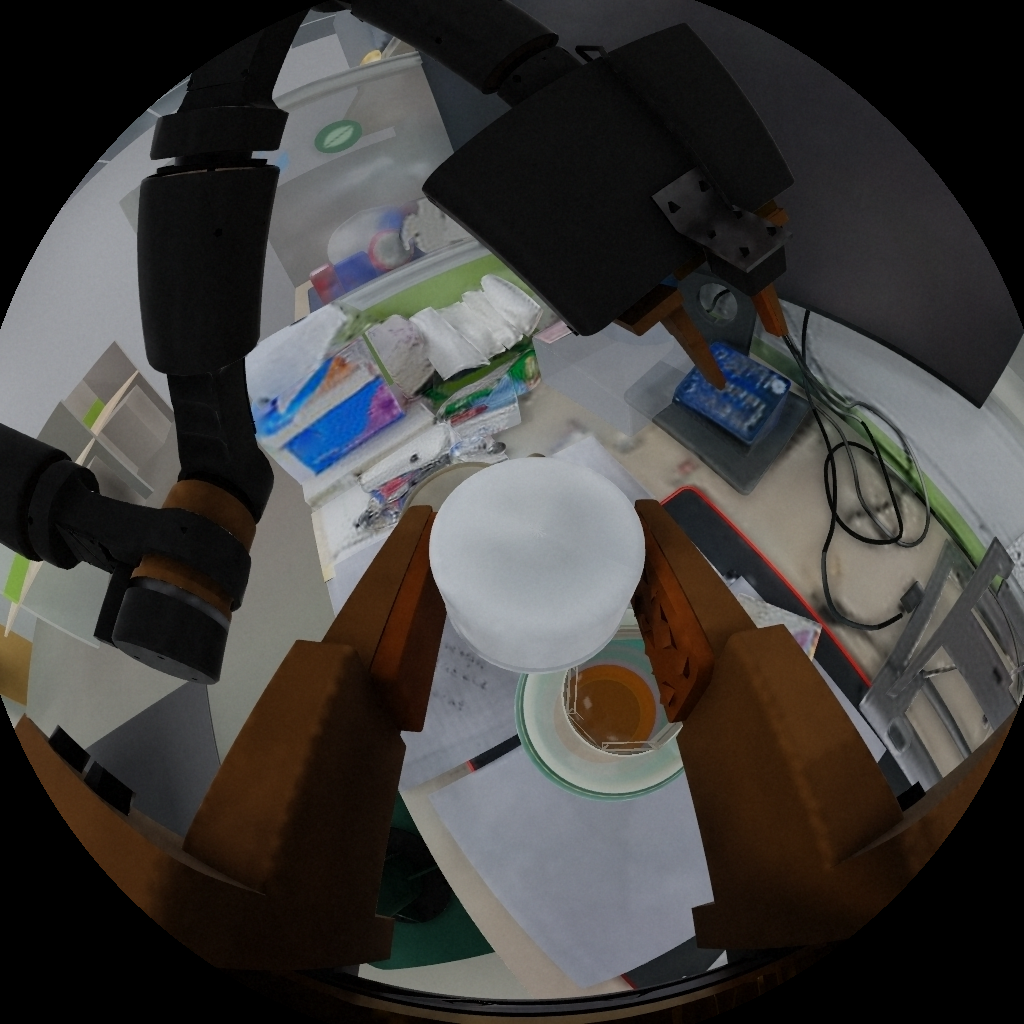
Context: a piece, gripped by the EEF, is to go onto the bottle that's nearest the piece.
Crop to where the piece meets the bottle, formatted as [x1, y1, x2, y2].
[340, 440, 730, 830]
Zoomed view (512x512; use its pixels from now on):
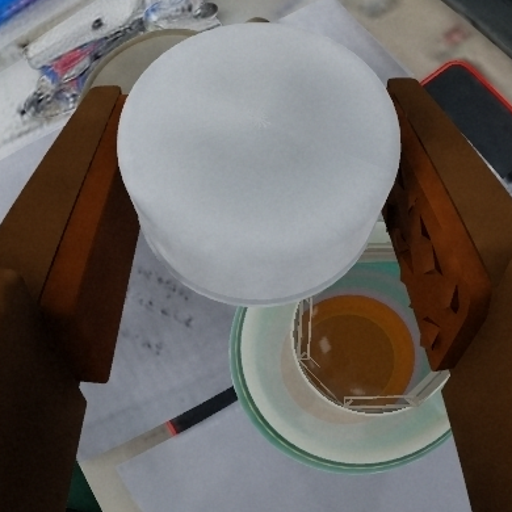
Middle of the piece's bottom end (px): (258, 190)
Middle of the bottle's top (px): (384, 323)
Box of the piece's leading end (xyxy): [138, 94, 377, 308]
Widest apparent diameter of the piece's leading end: 239 px
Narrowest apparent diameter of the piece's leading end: 213 px
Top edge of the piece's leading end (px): (254, 94)
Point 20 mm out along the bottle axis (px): (404, 303)
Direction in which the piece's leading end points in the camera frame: [0.05, 0.61, 0.79]
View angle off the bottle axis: 8 degrees
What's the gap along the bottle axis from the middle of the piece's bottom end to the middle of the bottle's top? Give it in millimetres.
Hard to tell from nearly end-on: about 3 to 14 mm. A look from the side would help.
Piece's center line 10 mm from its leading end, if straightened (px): (244, 157)
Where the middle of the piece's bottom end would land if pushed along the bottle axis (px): (269, 218)
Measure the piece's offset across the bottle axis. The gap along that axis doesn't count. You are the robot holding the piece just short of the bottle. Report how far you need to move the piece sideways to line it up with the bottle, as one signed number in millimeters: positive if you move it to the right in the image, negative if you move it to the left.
+15 mm
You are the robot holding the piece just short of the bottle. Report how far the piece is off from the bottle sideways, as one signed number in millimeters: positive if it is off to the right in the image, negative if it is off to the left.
-15 mm
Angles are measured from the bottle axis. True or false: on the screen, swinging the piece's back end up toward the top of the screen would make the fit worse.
True
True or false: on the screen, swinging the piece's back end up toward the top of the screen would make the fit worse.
True
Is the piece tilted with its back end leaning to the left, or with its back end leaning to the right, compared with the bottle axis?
Right
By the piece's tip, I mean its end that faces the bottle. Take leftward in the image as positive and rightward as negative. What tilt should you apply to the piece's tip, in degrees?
-9°
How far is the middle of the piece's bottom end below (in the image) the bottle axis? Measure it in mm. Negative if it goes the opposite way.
-17
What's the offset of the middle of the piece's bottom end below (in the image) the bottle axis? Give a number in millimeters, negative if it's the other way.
-17
